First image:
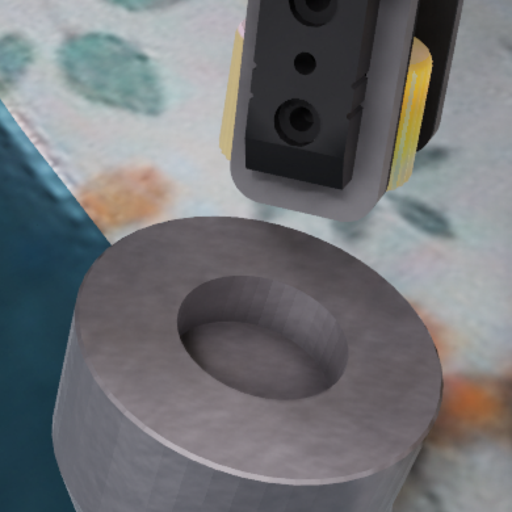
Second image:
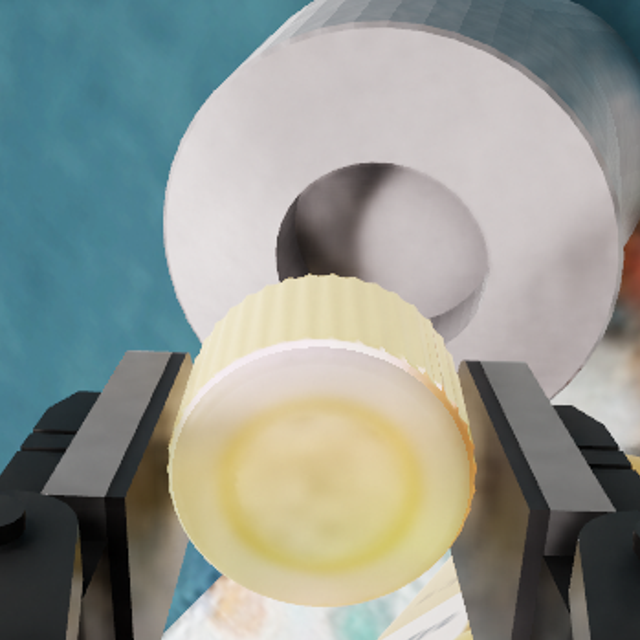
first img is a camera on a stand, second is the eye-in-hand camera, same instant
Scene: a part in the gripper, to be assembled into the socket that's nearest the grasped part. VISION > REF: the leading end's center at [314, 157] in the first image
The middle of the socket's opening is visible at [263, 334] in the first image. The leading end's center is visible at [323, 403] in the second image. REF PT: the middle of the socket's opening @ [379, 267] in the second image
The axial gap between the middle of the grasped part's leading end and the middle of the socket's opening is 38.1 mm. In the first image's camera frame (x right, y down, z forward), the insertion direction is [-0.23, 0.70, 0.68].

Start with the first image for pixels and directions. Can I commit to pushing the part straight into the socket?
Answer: No. Swing the part's tail end 8° to the right and 13° toward the viewer, pivoting on its leading end. Move the part 2 mm to the right and 1 mm toward the viewer. Then slide it straight in.

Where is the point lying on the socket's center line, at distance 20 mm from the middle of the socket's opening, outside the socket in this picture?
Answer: [293, 249]

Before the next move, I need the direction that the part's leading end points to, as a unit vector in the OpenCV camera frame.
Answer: [-0.13, 0.86, 0.49]

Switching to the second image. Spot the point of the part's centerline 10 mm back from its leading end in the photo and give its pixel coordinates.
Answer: [321, 443]

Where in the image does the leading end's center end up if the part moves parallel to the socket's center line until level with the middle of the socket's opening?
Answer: [382, 257]

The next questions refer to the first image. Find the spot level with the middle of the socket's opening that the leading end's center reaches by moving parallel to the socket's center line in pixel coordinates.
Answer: [256, 329]

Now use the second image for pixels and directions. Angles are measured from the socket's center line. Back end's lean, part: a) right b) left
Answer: a
